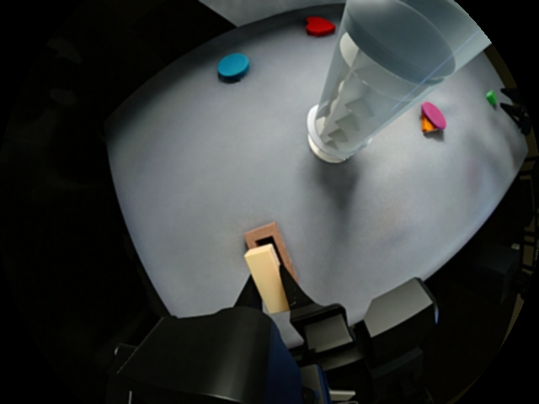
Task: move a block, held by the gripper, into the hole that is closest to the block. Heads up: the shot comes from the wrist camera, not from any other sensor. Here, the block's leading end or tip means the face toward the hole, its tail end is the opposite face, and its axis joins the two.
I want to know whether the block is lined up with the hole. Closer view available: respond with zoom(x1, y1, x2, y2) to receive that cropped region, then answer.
zoom(210, 160, 360, 310)
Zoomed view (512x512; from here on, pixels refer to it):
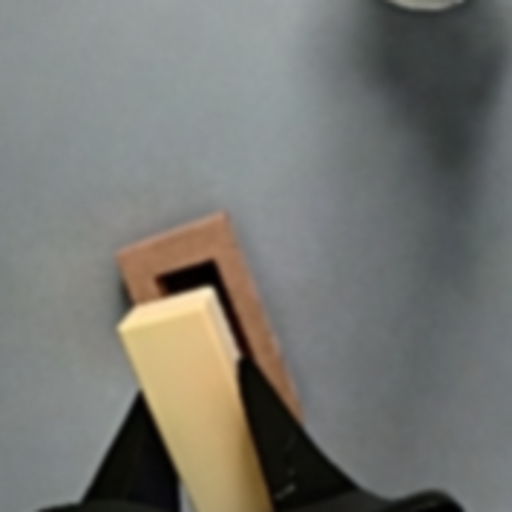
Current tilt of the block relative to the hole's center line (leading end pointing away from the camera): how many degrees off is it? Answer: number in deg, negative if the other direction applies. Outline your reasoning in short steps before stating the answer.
If it were straight, the block would be seen about 24° from end-on
It's seen about 22° from end-on
Its tail end leans 24 - 22 = 2° nearer to the camera, so its leading end points further from the camera
Final answer: 2
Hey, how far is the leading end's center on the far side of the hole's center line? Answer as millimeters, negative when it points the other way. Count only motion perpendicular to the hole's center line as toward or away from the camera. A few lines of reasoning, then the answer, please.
Leading end at (213, 394), hole at (213, 338)
Gap along the axis ≈ 82.9 mm
Pushed straight in, it lands at (232, 312)
Its miss has a component of 30.2 px nearer to the camera
Scale that way ≈ 2.38 px/mm
Offset = 30.2 / 2.38 = 12.7 mm
Final answer: -12.7
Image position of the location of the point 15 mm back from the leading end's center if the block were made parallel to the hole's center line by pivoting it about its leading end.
(207, 417)
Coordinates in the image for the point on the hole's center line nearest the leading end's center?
(185, 429)
